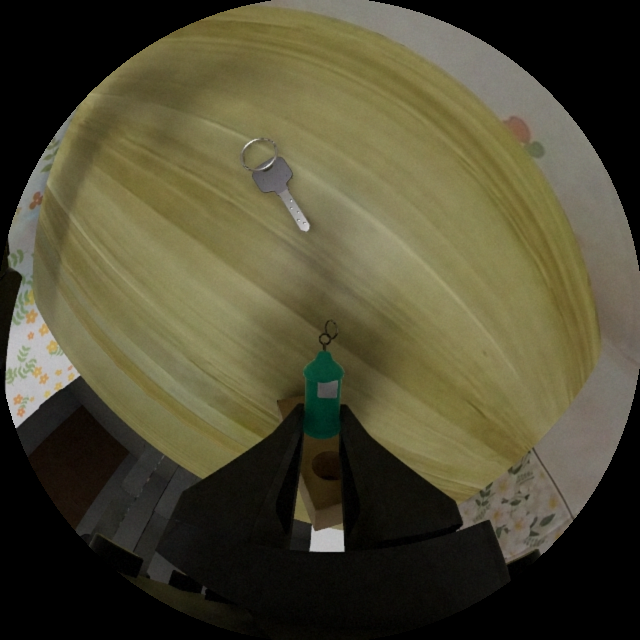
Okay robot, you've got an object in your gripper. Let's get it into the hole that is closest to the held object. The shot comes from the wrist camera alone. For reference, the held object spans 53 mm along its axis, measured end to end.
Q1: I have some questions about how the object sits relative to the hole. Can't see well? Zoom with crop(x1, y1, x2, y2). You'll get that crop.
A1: crop(200, 300, 430, 530)
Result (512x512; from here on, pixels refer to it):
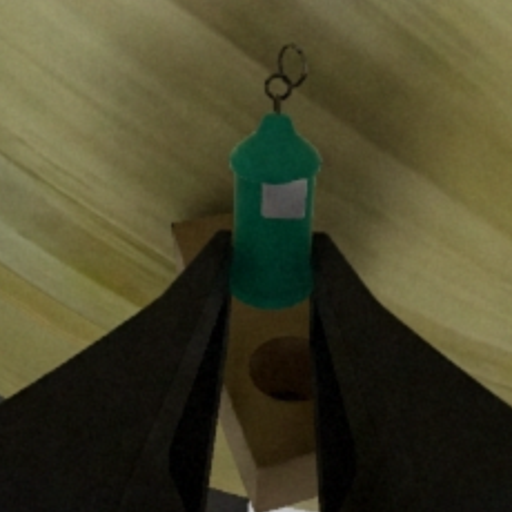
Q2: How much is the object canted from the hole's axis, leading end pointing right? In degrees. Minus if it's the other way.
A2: 1
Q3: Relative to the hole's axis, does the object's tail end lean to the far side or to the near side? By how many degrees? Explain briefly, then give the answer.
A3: If it were straight, the object would be seen about 44° from end-on
It's seen about 52° from end-on
Its tail end leans 52 - 44 = 8° to the far side, so its leading end points to the near side
Final answer: far side, 8°
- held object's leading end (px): [270, 283]
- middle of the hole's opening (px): [291, 368]
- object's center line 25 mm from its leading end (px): [274, 184]
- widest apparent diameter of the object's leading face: 87 px
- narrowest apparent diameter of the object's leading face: 51 px
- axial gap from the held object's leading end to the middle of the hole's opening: 34.8 mm
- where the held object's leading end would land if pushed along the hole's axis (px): [266, 369]
